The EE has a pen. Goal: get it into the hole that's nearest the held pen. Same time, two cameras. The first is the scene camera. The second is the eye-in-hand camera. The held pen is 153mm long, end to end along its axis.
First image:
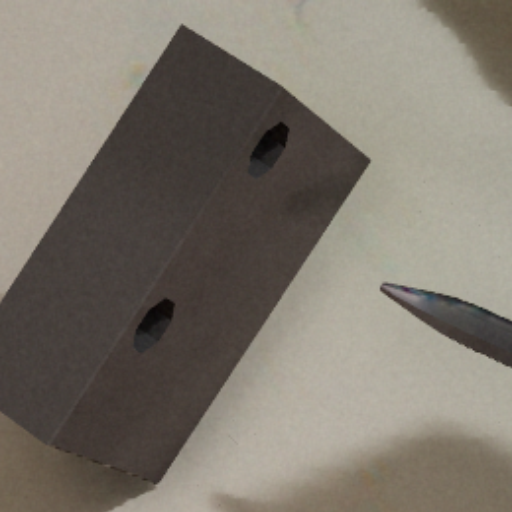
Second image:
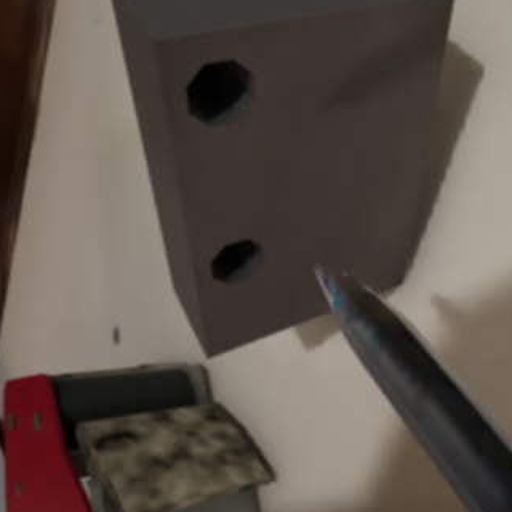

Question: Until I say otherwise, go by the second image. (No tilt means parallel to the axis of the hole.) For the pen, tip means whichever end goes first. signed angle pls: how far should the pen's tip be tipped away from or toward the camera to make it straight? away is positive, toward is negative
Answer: -7°
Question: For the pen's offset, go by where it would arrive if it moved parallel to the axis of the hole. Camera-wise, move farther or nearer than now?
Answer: Nearer
